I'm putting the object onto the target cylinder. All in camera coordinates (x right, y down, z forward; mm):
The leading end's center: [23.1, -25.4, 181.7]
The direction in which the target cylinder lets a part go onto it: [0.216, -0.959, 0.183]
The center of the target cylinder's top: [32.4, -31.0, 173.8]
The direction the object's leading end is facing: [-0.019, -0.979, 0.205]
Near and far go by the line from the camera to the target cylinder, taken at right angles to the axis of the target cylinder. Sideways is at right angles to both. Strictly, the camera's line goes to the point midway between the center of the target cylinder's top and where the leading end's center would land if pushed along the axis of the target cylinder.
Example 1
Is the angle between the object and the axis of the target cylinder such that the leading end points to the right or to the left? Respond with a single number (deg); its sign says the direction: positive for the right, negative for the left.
-13.6

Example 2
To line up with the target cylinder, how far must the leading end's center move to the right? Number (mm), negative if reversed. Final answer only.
8.9

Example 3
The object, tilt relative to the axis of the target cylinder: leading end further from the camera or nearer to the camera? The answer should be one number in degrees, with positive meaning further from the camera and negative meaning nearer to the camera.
0.0

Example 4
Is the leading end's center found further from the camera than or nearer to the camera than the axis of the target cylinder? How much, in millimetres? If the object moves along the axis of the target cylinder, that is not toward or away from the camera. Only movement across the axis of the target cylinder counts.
8.1 mm further
